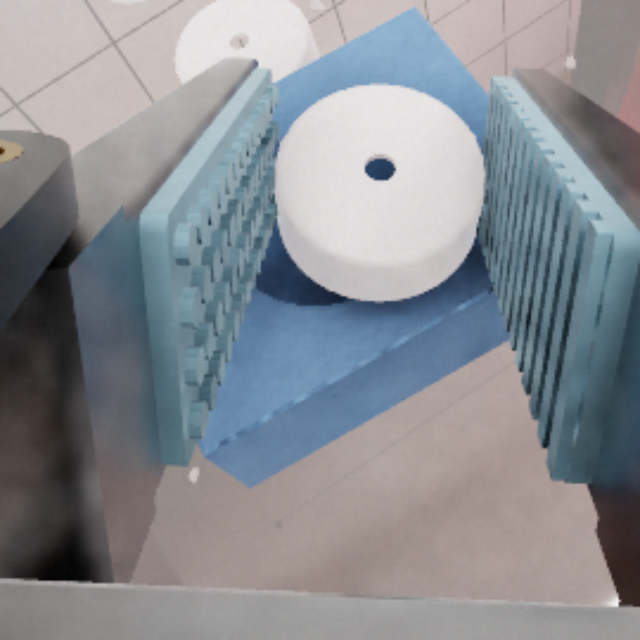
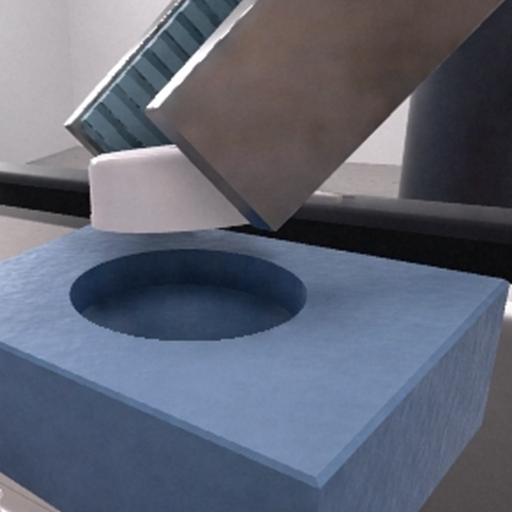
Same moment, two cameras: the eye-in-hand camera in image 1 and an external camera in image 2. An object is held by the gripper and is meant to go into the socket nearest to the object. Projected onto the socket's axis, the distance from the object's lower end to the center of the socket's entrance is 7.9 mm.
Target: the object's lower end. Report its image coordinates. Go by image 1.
(377, 208)
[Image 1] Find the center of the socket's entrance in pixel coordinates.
(324, 209)
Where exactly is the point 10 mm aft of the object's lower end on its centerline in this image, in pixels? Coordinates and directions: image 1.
(379, 173)
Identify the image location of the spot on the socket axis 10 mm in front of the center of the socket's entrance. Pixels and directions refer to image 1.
(310, 175)
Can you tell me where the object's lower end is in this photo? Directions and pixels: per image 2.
(184, 216)
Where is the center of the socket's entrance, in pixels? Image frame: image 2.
(182, 288)
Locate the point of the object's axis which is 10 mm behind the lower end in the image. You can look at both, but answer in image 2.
(180, 155)
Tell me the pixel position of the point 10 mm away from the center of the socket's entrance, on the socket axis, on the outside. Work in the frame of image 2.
(182, 226)
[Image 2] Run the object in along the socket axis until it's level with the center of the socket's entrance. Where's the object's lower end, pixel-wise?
(184, 261)
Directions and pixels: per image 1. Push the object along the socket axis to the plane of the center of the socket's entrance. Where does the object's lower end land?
(385, 234)
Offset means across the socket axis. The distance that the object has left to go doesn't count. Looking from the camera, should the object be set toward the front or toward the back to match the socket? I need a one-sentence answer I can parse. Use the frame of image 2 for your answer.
It should be set toward the front.
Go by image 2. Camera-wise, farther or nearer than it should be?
Farther
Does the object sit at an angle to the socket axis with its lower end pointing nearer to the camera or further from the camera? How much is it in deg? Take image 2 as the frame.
10.0 degrees nearer
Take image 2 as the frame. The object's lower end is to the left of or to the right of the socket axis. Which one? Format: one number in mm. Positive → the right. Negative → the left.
+0.3
